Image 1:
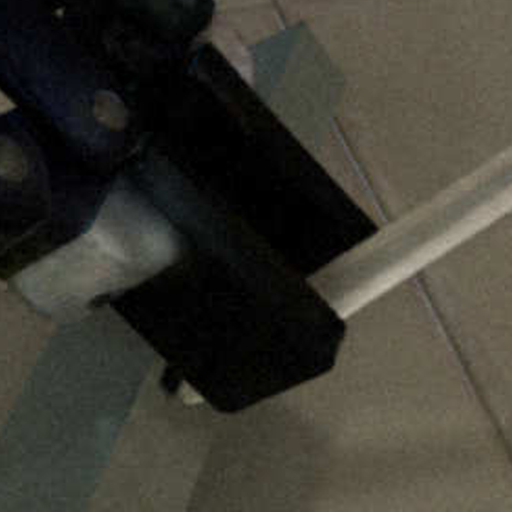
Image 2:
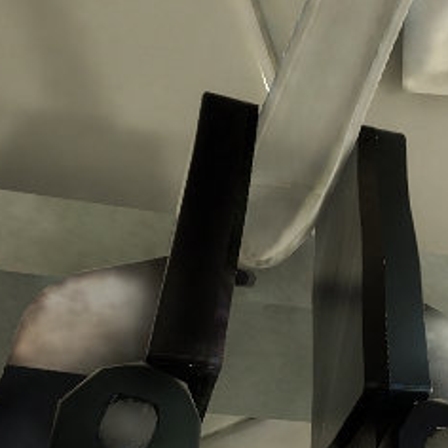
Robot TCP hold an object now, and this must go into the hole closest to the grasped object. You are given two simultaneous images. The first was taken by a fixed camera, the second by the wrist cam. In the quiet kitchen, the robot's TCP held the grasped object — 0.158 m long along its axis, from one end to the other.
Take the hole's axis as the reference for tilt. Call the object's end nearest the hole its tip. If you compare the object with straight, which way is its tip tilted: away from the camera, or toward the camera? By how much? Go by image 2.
Away from the camera, 14 degrees
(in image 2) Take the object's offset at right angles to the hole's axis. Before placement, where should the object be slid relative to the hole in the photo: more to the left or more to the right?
It should be slid more to the left.
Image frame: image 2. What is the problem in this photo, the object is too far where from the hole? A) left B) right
B
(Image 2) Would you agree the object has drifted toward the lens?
No
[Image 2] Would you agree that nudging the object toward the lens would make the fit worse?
No
